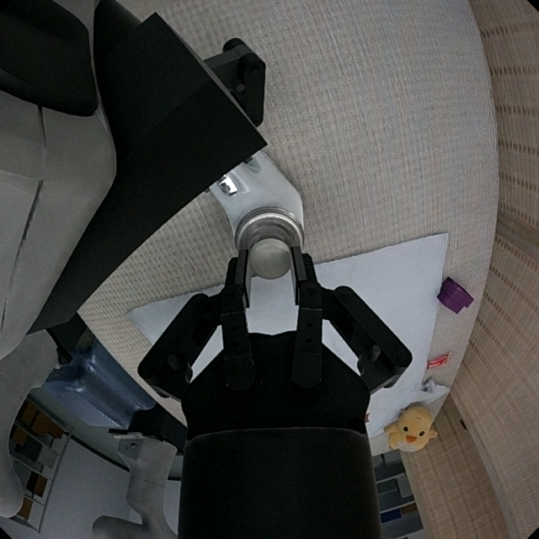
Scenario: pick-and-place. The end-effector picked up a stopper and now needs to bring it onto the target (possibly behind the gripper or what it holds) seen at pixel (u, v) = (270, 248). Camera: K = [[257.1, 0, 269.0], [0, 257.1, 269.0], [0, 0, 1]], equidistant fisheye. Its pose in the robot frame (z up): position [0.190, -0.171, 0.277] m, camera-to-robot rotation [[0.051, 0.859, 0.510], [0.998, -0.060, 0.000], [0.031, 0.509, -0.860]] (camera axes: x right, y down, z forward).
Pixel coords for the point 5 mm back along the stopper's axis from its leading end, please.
(270, 260)
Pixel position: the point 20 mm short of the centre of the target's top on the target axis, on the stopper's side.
(271, 261)
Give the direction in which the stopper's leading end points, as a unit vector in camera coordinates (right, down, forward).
[-0.01, -0.57, 0.82]
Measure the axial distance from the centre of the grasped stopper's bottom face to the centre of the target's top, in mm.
5.5
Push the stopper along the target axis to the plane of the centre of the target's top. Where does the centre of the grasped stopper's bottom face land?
(270, 253)
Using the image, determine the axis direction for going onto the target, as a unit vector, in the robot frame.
[0.00, 0.00, -1.00]
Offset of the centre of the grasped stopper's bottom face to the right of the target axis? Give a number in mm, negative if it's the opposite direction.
-0.4
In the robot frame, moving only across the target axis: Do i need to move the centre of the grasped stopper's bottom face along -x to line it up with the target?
yes
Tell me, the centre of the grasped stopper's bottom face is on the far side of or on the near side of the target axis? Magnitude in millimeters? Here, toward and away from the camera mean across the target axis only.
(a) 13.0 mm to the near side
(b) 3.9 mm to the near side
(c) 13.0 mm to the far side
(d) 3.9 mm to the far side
d
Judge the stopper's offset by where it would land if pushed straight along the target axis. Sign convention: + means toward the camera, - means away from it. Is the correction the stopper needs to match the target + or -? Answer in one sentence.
The correction is +.
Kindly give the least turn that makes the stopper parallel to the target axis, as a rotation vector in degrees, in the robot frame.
[-2, -4, 0]
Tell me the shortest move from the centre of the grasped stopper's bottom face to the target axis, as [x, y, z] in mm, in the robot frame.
[-3.9, 0.3, 0.0]
